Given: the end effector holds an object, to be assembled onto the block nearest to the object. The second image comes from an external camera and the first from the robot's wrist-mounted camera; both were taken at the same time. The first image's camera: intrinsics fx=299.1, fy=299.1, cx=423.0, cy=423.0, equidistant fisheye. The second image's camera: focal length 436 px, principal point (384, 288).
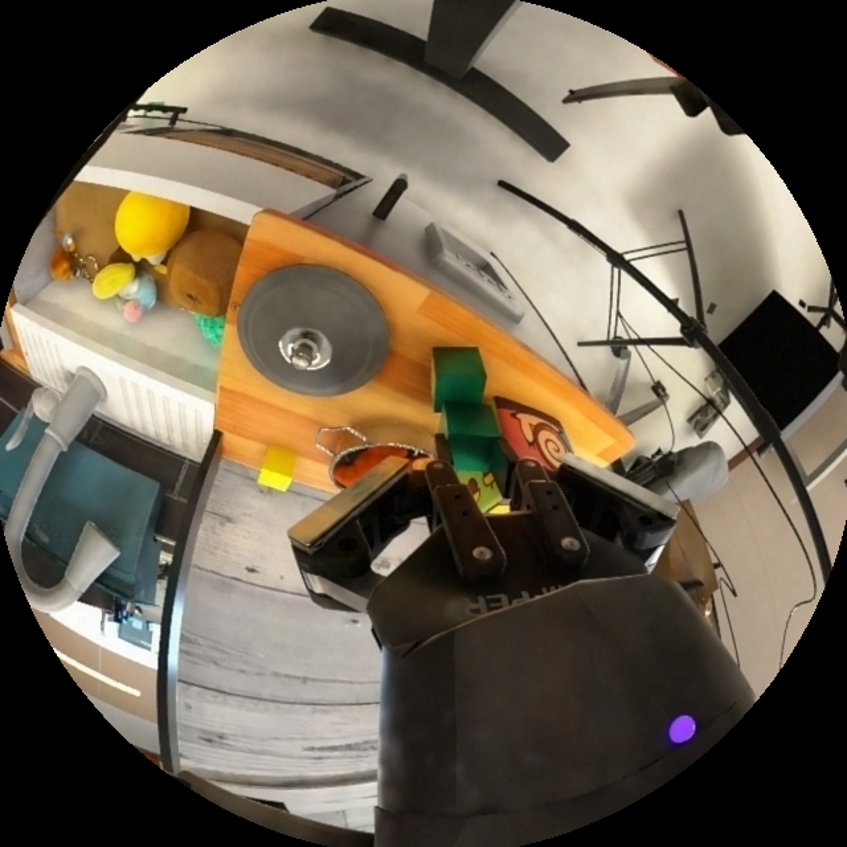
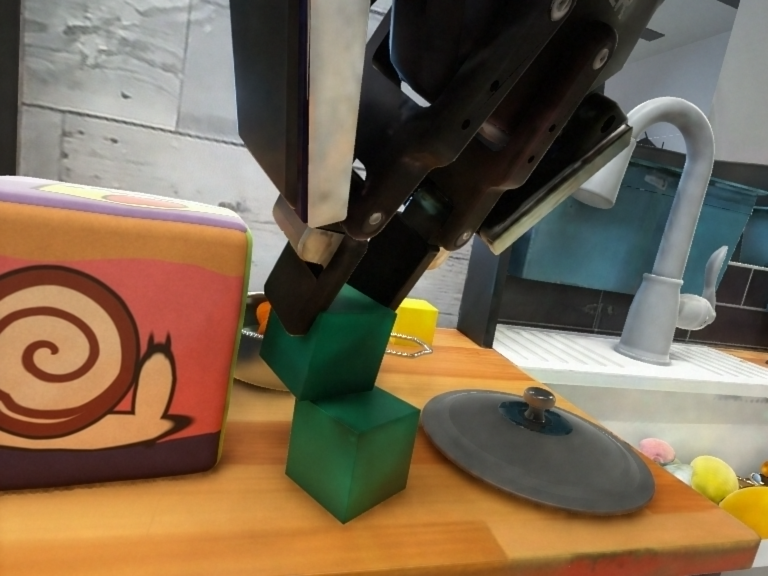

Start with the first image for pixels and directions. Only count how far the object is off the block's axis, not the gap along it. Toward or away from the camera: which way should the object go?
Toward the camera
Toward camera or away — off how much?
18.9 mm away from the camera.
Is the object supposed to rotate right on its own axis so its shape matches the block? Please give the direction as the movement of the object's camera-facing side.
No
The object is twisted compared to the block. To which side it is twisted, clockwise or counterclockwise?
Clockwise
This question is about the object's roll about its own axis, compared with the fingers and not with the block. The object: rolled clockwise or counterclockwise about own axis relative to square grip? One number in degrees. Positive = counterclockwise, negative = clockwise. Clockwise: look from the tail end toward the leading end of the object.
-6
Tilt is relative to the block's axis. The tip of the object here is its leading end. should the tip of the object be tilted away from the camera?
no
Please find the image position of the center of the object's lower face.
(463, 420)
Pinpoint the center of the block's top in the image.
(459, 395)
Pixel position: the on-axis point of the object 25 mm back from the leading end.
(468, 449)
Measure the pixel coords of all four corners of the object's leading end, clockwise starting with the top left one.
(443, 399), (491, 404), (480, 438), (436, 435)
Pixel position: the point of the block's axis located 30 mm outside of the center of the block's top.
(466, 436)
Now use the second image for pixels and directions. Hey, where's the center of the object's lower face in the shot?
(315, 373)
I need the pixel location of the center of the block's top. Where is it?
(359, 400)
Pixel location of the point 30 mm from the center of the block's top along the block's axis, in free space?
(374, 311)
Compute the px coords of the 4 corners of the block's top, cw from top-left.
(295, 392), (359, 376), (422, 409), (358, 433)
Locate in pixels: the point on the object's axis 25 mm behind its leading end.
(334, 306)
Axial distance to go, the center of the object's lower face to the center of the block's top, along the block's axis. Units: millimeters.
3.1 mm
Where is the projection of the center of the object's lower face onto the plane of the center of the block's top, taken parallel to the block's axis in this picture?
(314, 381)
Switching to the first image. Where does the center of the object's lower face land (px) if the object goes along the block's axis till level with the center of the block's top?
(462, 416)
